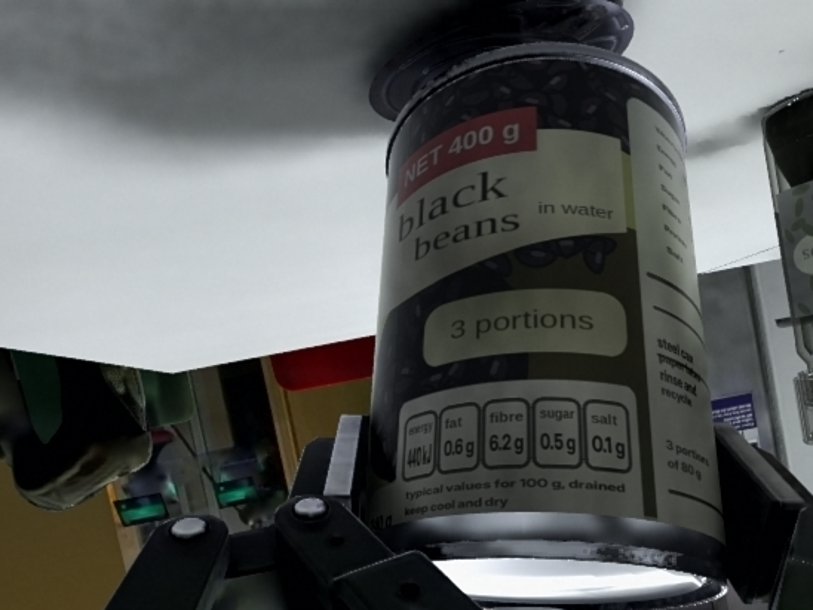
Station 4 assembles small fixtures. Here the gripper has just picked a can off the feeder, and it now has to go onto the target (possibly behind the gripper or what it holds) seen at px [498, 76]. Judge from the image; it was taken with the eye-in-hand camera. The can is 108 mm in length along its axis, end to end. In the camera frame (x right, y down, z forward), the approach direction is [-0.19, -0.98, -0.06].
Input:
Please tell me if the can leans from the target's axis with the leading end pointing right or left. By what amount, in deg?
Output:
Right, 8°

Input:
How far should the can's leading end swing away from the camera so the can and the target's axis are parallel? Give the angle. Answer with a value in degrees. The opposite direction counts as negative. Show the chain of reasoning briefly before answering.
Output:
If it were straight, the can would be seen about 76° from end-on
It's seen about 49° from end-on
Its rear end leans 76 - 49 = 27° towards the camera, so its leading end points away from the camera
Final answer: -27

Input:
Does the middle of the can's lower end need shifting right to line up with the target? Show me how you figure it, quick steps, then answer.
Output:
Leading end at (530, 165), target at (498, 76)
Gap along the axis ≈ 23.6 mm
Pushed straight on, it lands at (514, 73)
Its miss has a component of 15.8 px right
Scale that way ≈ 4.03 px/mm
Offset = 15.8 / 4.03 = 3.9 mm
Final answer: No
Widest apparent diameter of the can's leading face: 301 px
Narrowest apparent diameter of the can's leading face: 207 px
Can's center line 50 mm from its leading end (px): (532, 338)
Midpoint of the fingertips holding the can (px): (523, 445)
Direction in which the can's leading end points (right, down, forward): [0.05, -0.93, 0.35]
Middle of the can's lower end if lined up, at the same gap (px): (515, 168)
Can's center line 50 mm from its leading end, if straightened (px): (565, 357)
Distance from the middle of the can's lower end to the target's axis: 4.0 mm
